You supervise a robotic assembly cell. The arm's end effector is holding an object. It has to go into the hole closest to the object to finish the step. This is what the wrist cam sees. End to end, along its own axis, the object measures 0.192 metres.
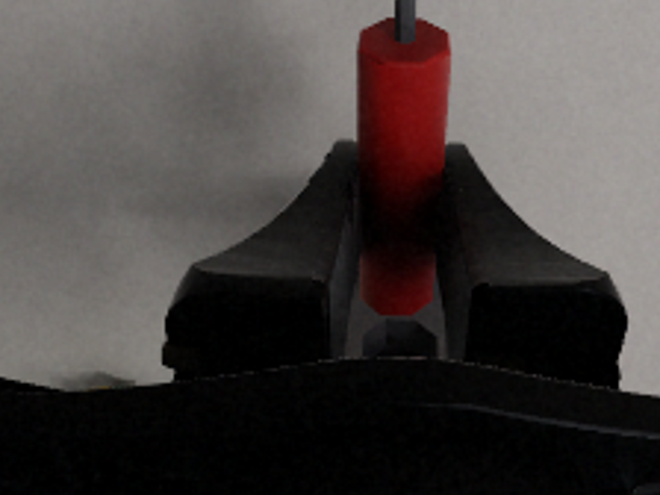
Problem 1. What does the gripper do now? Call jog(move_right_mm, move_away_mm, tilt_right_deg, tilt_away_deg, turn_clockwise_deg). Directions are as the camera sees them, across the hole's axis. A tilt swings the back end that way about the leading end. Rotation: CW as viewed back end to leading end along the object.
jog(2.0, -2.5, 1, 2, 0)
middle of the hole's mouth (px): (400, 347)
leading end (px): (396, 290)
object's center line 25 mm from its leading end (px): (398, 221)
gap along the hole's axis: 20 mm
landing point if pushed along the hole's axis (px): (393, 339)
